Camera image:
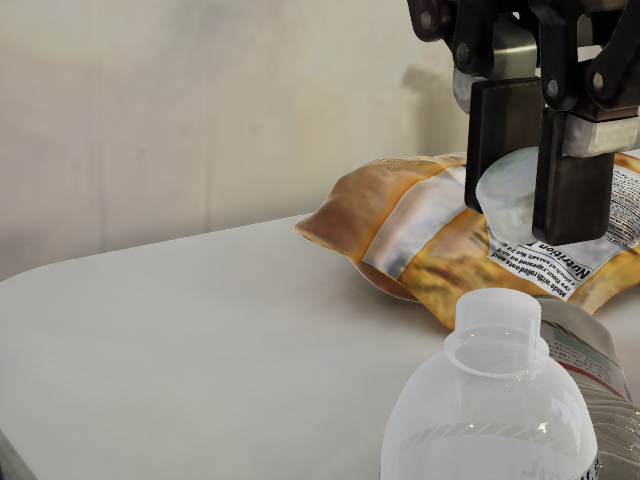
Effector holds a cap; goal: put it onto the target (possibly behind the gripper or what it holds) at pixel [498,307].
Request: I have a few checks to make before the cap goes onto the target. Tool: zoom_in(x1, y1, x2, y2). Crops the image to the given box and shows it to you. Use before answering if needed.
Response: zoom_in(380, 100, 640, 360)
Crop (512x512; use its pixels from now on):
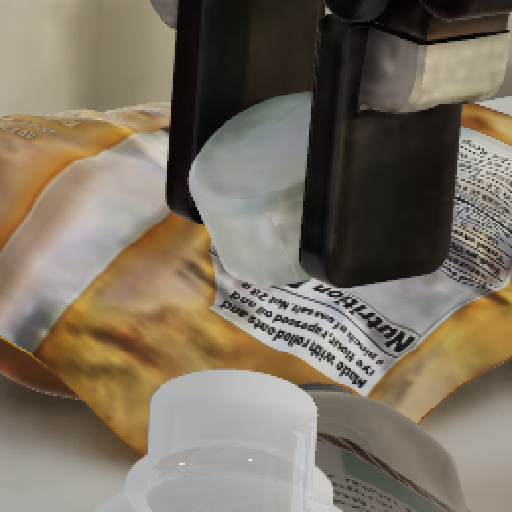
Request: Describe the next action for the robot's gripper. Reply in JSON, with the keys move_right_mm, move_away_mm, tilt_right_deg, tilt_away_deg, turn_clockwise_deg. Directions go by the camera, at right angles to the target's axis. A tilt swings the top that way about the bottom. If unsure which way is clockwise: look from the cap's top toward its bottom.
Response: {"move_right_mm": -9.0, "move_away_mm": -1.9, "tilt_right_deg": 23, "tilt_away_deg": 10, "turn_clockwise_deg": 0}
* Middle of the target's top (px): [234, 408]
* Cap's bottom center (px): [309, 223]
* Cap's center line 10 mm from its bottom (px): [285, 168]
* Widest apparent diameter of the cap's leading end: 193 px
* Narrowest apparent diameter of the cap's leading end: 103 px
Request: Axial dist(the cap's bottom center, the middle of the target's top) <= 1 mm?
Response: No
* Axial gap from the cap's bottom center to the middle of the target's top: 29 mm
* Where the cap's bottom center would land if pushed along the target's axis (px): [297, 406]
